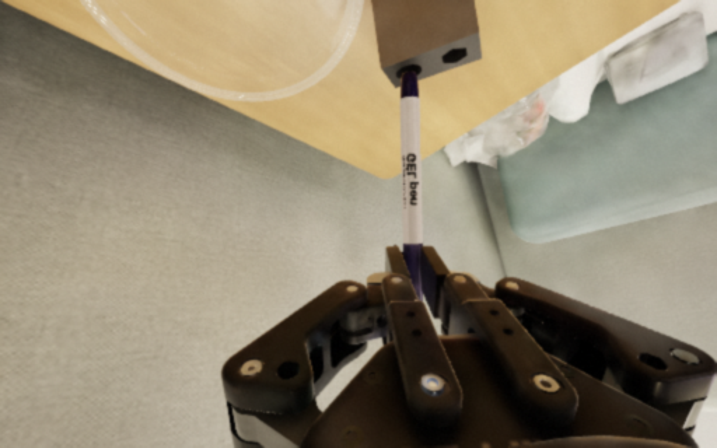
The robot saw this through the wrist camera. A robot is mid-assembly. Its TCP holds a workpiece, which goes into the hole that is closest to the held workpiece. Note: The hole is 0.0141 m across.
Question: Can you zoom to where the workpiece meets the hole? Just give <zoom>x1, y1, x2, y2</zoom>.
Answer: <zoom>330, 10, 480, 160</zoom>
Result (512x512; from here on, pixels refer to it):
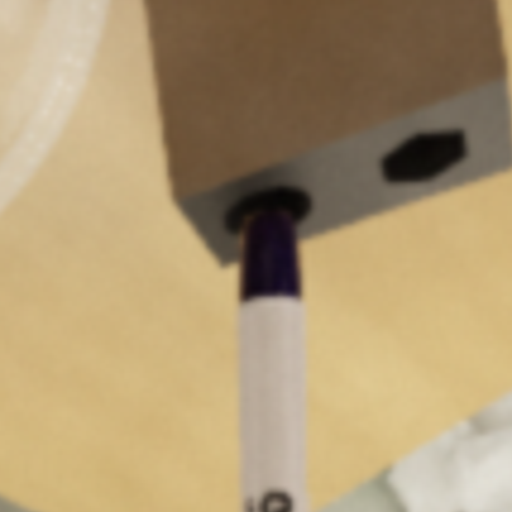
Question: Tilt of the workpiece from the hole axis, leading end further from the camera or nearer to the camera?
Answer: nearer
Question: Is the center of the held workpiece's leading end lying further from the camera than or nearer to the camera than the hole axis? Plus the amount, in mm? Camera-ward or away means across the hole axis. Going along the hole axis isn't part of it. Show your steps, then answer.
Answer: Leading end at (268,213), hole at (267,213)
Gap along the axis ≈ 2.4 mm
Pushed straight in, it lands at (266,198)
Its miss has a component of 14.6 px nearer to the camera
Scale that way ≈ 3.39 px/mm
Offset = 14.6 / 3.39 = 4.3 mm
=> 4.3 mm nearer
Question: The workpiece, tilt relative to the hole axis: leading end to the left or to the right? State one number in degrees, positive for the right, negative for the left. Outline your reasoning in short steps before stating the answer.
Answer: Leading end at (268,213)
30 mm back along its center line: (271,409)
If it were straight, that would be at (296,400)
The difference has a component of 25.5 px to the left
At about 6.64 px/mm, that's 25.5 / 6.64 = 3.8 mm
Its rear end leans asin(3.8 / 30) = 7° that way, so its leading end points to the right
=> 7
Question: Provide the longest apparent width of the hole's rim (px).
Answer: 91
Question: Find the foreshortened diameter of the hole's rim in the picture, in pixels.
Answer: 46
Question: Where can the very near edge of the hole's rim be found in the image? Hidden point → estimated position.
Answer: (264,189)
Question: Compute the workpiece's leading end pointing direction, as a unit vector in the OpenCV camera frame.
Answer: [-0.02, -1.00, -0.04]
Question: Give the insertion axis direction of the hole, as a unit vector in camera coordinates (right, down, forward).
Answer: [-0.13, -0.99, 0.08]
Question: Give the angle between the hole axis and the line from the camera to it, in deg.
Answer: 61
